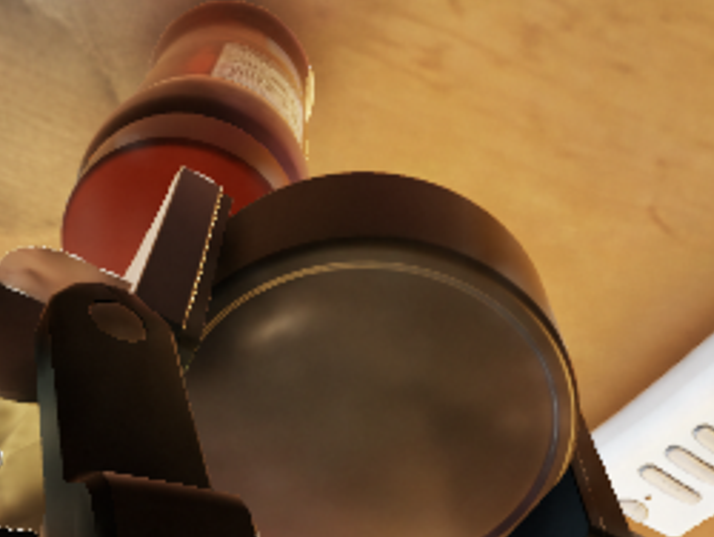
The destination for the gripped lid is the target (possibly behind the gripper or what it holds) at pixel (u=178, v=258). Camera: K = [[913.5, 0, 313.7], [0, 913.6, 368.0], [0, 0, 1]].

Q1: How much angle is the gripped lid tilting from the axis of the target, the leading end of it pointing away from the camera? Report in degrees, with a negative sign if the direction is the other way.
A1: -1
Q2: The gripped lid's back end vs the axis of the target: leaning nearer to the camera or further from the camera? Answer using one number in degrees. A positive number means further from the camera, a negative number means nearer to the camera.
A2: 1
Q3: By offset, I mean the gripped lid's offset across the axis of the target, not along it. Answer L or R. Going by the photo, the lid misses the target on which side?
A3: R
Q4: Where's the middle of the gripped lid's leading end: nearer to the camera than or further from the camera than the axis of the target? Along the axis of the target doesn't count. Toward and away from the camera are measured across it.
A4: nearer
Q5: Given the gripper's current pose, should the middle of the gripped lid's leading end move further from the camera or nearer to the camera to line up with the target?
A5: further
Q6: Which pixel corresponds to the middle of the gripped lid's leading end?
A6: [359, 349]
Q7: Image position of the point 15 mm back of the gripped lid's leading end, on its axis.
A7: [361, 418]
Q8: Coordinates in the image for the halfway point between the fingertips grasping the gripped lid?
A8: [347, 324]
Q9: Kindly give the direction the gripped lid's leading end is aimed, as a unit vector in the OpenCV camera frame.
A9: [0.03, -0.55, 0.83]
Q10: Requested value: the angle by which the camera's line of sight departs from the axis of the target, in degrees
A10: 27°
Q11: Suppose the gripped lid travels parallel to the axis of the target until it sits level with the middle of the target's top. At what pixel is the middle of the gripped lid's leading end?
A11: [351, 229]
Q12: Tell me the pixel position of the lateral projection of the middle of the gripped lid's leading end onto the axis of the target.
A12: [141, 383]
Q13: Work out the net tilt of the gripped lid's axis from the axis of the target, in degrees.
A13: 2°
